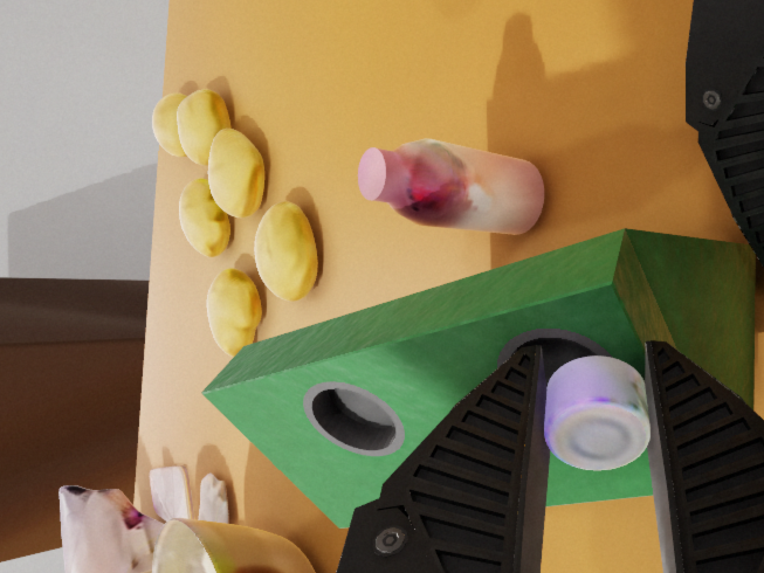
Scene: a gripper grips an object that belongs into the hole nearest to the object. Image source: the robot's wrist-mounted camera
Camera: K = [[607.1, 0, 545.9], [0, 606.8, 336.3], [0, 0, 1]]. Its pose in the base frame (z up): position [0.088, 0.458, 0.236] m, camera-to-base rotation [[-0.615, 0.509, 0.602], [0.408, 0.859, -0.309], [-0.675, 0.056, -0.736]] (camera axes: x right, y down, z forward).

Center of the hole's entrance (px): (558,378)
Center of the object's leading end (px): (596,390)
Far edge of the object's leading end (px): (586,423)
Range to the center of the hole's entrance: 14.7 cm
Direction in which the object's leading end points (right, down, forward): [0.05, -0.62, 0.78]
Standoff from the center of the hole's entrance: 2.6 mm
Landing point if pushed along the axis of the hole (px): (597,382)
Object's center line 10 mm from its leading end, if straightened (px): (589,421)
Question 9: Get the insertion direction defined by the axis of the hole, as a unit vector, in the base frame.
[0.00, -0.68, -0.73]
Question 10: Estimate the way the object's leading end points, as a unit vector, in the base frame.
[0.12, -0.76, -0.64]
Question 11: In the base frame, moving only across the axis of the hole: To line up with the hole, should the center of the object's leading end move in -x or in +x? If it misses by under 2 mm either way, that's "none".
+x
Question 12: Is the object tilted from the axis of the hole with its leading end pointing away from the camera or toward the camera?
Away
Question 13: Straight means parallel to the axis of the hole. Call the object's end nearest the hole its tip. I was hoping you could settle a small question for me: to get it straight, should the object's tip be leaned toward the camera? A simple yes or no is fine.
Yes
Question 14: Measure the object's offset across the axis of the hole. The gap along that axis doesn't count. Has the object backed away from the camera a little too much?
No
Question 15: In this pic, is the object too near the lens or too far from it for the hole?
Too near
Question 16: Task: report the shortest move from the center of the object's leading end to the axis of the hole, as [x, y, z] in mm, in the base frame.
[6.4, -5.0, 4.7]
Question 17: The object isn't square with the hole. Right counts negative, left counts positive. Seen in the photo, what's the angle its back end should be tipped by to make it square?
9°
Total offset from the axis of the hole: 9.4 mm
